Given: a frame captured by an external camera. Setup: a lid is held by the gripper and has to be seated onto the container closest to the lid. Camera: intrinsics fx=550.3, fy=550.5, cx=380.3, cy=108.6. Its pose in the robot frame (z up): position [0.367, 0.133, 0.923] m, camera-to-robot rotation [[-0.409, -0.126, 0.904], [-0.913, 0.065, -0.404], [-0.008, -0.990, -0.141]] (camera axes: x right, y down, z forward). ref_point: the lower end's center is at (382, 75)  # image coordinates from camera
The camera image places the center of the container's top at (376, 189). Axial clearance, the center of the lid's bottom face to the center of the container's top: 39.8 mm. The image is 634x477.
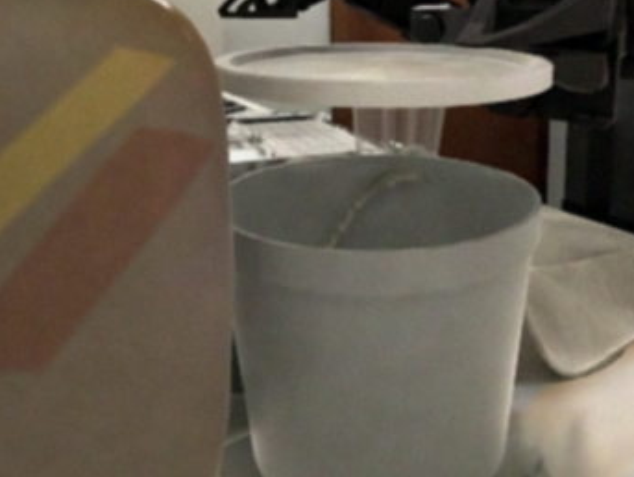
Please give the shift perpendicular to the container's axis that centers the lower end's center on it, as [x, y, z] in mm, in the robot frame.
[-8.5, 6.2, 0.0]
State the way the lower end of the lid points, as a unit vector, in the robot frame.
[0.06, -0.01, -1.00]
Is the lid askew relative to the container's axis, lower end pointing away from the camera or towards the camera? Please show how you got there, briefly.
If it were straight, the lid would be seen about 85° from end-on
It's seen about 82° from end-on
Its tail end leans 85 - 82 = 3° towards the camera, so its lower end points away from the camera
So: Away
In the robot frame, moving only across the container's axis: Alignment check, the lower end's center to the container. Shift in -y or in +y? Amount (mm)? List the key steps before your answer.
Move right ≈ -2.3 mm, along [-0.41, -0.91, 0.00]
Move away from the camera ≈ -10.3 mm, along [0.91, -0.41, 0.00]
y: -2.3 × -0.91 + -10.3 × -0.41 = 6.3 mm
So: +y, 6.3 mm
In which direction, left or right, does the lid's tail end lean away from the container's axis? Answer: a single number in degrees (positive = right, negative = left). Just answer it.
1
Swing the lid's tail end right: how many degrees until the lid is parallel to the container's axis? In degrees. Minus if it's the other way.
-1
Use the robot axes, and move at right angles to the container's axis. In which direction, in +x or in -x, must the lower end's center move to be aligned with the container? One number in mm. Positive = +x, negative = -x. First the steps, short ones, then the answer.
Move right ≈ -2.3 mm, along [-0.41, -0.91, 0.00]
Move away from the camera ≈ -10.3 mm, along [0.91, -0.41, 0.00]
x: -2.3 × -0.41 + -10.3 × 0.91 = -8.4 mm
So: -8.4
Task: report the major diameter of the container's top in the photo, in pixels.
330 px
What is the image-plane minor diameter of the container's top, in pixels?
98 px
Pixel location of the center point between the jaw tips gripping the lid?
(467, 57)
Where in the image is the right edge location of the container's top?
(535, 188)
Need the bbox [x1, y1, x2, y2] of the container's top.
[211, 154, 541, 252]
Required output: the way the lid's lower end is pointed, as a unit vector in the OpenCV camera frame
[0.00, 0.98, 0.20]
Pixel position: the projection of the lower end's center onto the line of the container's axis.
(375, 77)
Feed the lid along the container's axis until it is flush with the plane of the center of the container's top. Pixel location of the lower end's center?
(382, 181)
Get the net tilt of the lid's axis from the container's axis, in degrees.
4 degrees
